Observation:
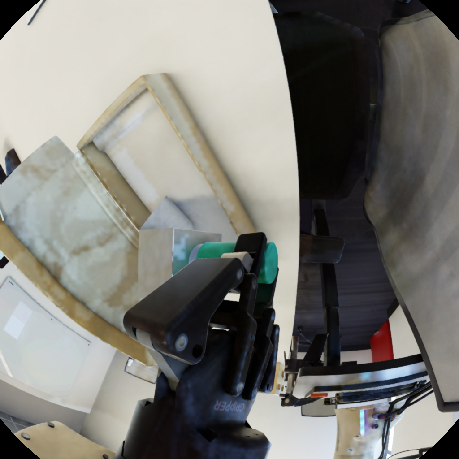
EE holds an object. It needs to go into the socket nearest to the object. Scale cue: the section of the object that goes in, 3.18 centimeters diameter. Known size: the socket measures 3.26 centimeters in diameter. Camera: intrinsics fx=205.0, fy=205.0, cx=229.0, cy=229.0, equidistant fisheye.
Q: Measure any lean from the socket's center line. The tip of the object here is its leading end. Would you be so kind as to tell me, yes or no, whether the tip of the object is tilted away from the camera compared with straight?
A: No

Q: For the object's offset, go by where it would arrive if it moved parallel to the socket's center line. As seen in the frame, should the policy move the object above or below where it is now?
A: Below

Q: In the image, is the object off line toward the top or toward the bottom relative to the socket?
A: Toward the top

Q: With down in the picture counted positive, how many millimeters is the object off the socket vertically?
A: -2.2 mm
